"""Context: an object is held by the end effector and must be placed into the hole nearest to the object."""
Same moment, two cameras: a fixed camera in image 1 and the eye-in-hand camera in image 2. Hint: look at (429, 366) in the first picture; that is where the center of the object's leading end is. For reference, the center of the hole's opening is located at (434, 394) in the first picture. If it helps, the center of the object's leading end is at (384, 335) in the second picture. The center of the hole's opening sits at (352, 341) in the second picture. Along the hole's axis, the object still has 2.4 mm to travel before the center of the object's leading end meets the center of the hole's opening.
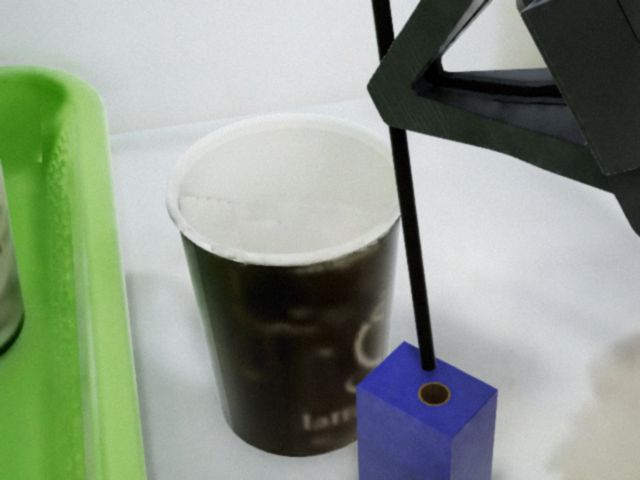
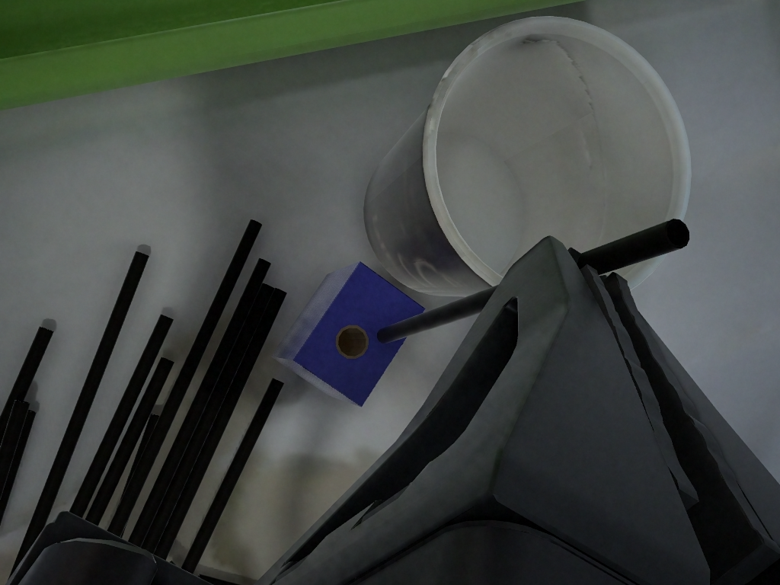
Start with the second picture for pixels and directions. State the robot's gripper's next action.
Swing the object's back end 5 degrees to the left and 7 degrees toward the bottom of the picture, pivoting on its leading end. Shift the object 8.3 mm to the left and 1.6 mm toward the bottom of the picture. Then slide it straight in.
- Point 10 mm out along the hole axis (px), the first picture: (435, 368)
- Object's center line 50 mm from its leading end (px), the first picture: (409, 217)
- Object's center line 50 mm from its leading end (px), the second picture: (466, 307)
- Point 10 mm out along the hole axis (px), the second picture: (361, 342)
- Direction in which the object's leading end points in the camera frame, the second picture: [-0.36, 0.17, 0.92]
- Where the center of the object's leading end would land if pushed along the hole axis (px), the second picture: (381, 335)
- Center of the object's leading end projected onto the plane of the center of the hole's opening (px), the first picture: (428, 372)
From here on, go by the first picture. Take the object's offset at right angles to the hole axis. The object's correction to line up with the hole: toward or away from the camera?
Toward
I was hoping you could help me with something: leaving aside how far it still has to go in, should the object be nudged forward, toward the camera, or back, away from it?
forward
